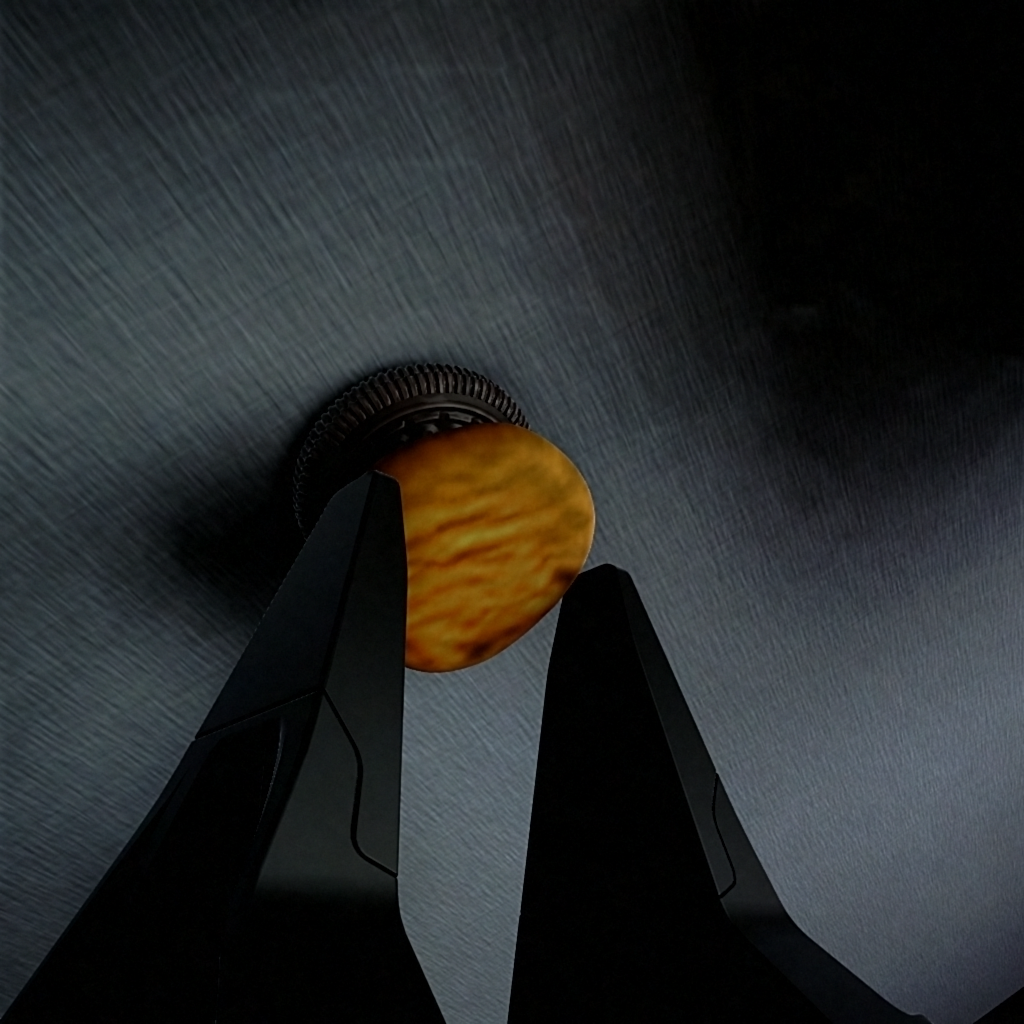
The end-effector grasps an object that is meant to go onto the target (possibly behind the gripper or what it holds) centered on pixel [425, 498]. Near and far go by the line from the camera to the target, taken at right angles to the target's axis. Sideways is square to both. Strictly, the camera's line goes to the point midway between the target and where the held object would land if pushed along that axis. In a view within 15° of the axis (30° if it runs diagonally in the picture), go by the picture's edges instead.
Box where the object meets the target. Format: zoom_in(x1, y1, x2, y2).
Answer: zoom_in(190, 230, 700, 740)
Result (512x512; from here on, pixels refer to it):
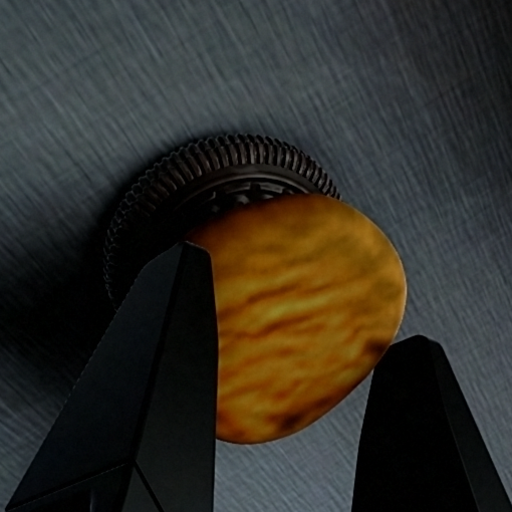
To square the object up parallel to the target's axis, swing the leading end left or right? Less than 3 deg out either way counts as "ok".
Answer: ok
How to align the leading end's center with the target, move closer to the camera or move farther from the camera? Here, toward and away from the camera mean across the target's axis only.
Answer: Farther
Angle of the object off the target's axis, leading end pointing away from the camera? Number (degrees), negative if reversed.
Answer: 0
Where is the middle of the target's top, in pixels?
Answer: (236, 269)
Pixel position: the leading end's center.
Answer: (266, 314)
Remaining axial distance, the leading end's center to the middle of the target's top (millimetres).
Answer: 17.1 mm
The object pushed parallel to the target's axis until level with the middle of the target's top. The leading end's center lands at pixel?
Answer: (230, 258)
